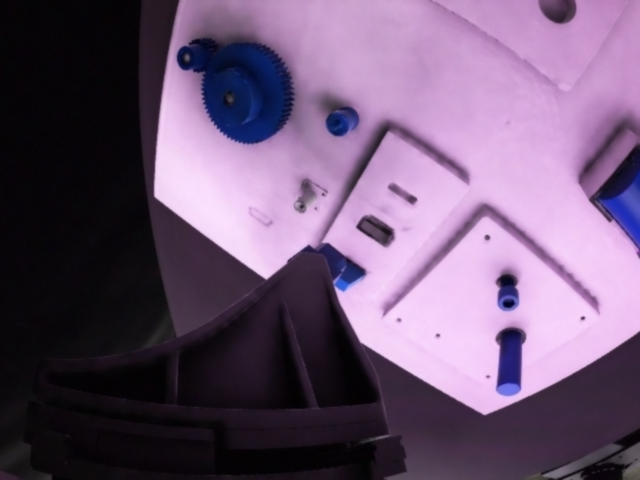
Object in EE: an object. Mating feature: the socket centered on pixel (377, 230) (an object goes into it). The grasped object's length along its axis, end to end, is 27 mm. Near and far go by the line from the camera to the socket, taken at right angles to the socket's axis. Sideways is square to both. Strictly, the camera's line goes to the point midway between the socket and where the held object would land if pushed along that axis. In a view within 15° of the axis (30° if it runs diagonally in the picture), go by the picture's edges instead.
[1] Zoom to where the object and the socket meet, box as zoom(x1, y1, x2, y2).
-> zoom(280, 170, 410, 300)
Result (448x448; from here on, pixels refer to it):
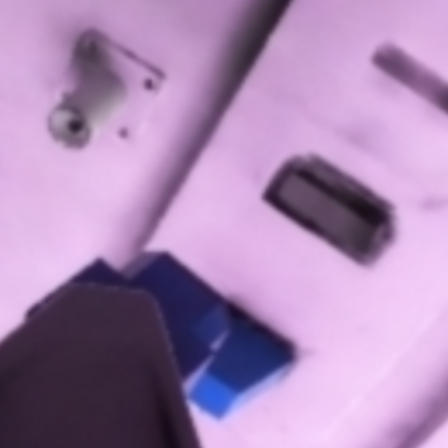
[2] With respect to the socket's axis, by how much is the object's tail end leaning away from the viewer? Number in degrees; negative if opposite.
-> -1
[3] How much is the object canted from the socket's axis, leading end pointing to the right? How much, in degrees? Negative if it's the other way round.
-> +11
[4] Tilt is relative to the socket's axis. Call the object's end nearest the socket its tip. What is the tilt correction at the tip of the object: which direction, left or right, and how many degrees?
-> Left, 11°
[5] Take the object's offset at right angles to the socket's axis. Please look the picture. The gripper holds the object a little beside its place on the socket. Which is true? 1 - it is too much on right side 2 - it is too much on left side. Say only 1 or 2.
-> 2
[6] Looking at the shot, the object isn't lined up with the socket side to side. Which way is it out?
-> Left
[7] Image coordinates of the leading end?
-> (184, 293)
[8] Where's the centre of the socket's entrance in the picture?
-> (334, 207)
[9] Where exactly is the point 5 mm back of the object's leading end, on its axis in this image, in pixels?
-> (165, 309)
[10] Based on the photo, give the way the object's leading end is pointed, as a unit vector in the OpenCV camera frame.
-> [0.56, -0.42, 0.71]
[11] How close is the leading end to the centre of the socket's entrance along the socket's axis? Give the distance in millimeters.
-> 33.0 mm
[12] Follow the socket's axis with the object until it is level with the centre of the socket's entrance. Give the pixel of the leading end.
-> (259, 181)
